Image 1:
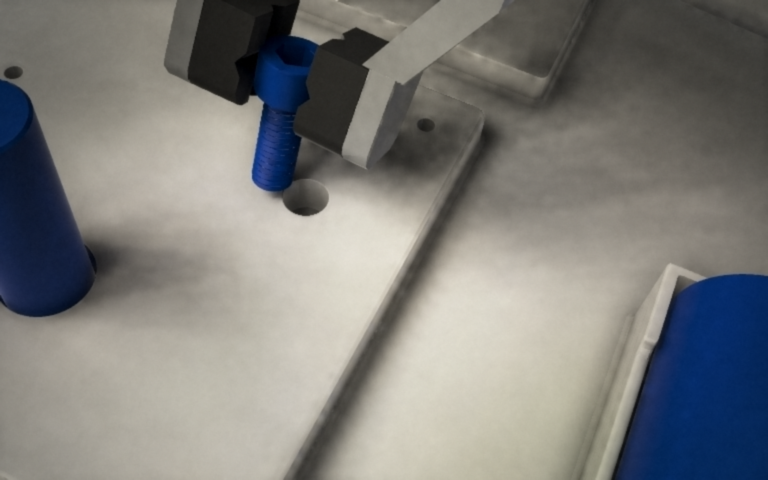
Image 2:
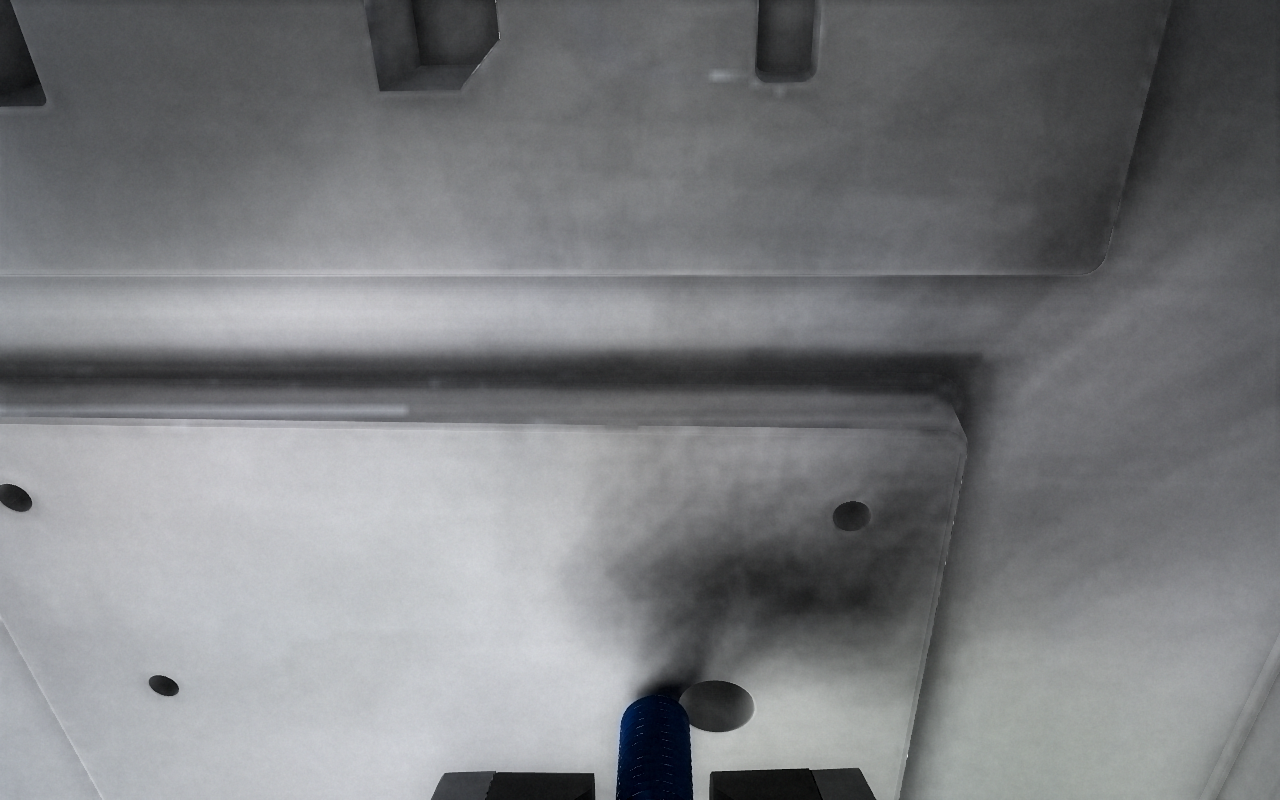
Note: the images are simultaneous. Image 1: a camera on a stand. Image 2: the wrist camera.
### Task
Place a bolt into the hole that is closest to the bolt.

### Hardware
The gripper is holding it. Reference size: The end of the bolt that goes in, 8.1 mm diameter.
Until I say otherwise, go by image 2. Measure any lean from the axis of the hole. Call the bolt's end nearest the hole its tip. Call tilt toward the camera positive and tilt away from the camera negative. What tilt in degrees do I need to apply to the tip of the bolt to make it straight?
+15°
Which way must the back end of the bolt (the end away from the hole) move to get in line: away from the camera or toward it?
Away from the camera
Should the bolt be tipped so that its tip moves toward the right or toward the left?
Its tip should move toward the right.
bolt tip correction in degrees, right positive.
3
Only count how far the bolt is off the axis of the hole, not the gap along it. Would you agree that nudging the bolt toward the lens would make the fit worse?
No
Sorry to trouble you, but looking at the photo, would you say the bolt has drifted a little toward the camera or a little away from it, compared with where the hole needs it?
away
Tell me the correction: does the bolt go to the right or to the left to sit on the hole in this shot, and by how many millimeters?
To the right, 7.2 millimeters
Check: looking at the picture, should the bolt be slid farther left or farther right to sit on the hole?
Farther right
